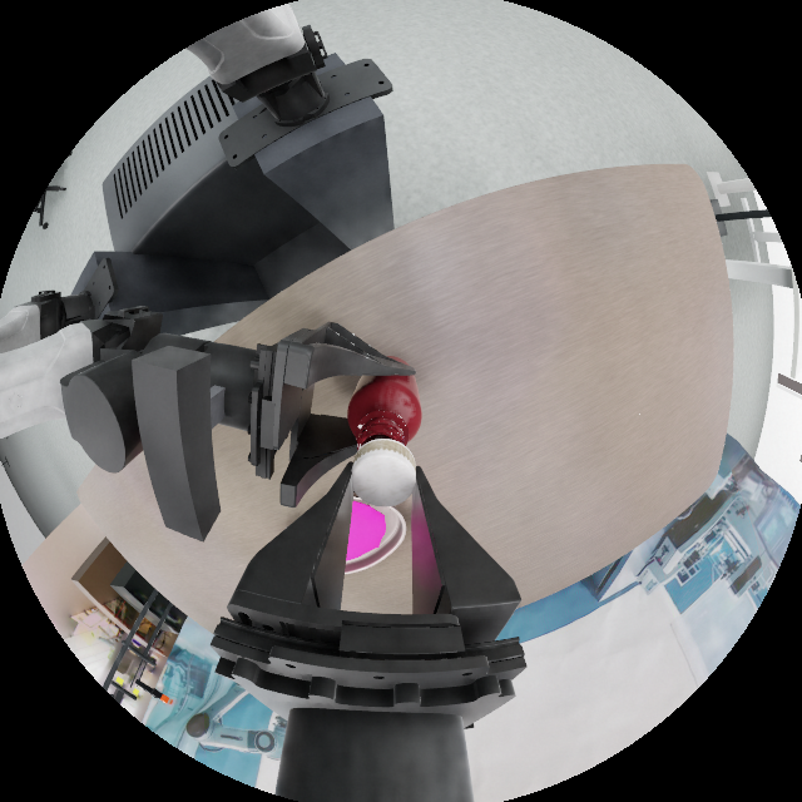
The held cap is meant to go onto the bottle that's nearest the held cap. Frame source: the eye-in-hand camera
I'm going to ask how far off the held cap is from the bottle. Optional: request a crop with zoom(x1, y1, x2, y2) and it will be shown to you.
zoom(310, 380, 440, 510)
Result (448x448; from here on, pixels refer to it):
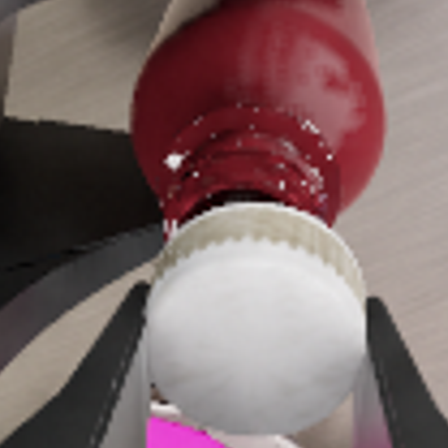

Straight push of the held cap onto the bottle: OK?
No. Move the held cap 0.0031 m to the left and 0.0044 m away from the viewer. Then push it straight on.
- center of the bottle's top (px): [242, 247]
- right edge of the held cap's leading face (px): [363, 306]
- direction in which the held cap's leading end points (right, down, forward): [0.00, -0.33, 0.94]
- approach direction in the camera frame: [0.00, -0.35, 0.94]
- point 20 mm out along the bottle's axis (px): [233, 317]
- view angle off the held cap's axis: 32°
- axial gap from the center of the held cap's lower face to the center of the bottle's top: 0.0203 m
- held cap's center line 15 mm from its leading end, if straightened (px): [252, 359]
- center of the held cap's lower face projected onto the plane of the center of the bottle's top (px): [263, 225]
